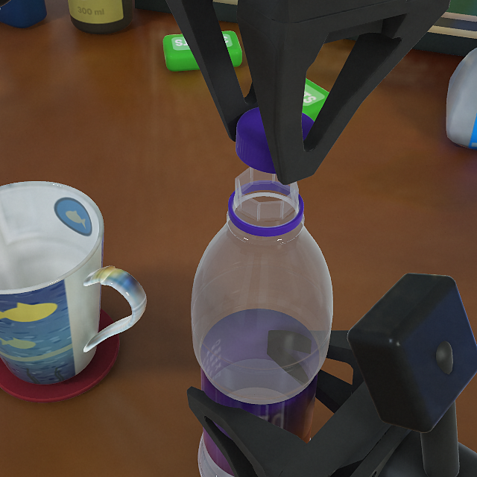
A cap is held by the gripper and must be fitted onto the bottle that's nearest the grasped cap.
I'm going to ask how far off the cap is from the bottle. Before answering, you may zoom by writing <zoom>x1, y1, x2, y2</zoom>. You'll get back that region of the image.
<zoom>210, 100, 360, 250</zoom>
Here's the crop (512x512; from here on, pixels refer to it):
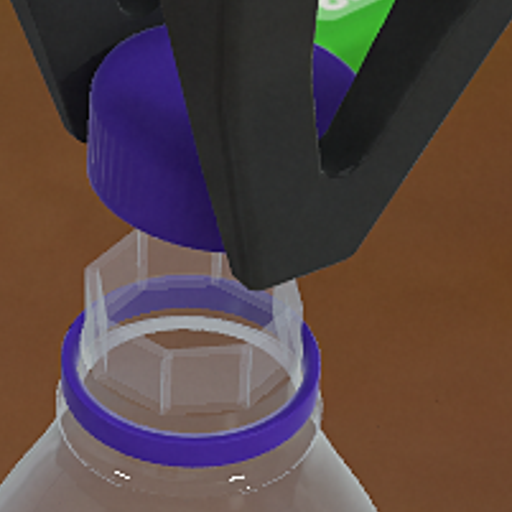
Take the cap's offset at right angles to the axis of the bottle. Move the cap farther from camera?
No
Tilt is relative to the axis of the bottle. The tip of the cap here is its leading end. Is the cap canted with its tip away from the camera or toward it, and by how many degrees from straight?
Tip toward the camera, 3°
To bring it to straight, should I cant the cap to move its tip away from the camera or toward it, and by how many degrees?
Tip away from the camera, 3°
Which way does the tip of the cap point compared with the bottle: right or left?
Left
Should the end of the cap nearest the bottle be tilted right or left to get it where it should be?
right
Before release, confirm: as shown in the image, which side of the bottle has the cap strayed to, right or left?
Right
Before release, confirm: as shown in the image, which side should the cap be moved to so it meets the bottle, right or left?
Left
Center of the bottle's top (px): [193, 287]
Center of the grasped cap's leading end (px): [221, 176]
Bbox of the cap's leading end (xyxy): [86, 102, 357, 255]
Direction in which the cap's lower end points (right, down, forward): [-0.08, 0.76, 0.65]
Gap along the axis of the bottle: 1.02 cm
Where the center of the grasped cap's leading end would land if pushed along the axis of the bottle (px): [217, 250]
